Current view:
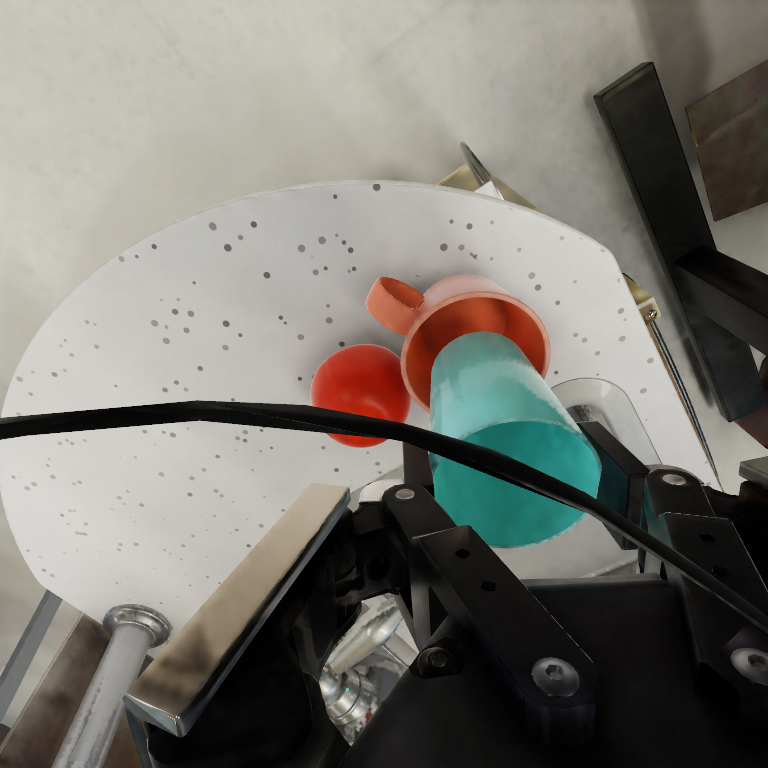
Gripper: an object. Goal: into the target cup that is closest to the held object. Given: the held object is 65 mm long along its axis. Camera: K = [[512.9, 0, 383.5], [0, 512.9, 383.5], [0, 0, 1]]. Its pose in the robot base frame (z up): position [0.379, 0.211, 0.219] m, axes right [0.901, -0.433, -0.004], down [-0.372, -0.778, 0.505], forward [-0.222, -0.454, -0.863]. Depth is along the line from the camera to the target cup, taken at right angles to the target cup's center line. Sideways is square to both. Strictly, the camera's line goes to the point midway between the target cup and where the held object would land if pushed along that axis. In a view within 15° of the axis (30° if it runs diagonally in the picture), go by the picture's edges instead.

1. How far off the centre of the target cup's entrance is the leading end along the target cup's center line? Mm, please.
2.0 mm
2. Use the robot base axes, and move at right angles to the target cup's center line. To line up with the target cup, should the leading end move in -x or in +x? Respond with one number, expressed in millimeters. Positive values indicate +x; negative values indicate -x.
+0.3
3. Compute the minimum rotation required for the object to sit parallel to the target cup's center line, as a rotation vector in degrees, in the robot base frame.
[-1, 1, 0]
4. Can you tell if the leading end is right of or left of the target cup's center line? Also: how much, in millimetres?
0.0 mm
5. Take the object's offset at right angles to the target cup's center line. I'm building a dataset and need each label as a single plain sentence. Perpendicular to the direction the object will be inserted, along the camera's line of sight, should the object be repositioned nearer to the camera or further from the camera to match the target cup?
It should be repositioned nearer to the camera.
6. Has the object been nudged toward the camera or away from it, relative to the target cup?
Away from it
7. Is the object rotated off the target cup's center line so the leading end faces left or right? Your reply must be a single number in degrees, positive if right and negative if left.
+0.6
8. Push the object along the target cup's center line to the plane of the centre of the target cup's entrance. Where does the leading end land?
(477,370)
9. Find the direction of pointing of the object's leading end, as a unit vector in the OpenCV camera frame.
[0.01, -0.52, 0.86]
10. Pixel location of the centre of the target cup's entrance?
(475,363)
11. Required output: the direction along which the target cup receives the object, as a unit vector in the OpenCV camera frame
[0.00, -0.51, 0.86]
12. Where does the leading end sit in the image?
(478,373)
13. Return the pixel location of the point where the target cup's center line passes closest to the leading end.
(476,365)
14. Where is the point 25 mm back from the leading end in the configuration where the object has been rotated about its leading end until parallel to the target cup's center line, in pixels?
(489,408)
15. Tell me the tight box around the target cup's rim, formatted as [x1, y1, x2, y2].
[406, 297, 545, 420]
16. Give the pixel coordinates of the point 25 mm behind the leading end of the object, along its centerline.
(489,409)
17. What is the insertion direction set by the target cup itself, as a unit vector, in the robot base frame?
[0.00, 0.00, -1.00]
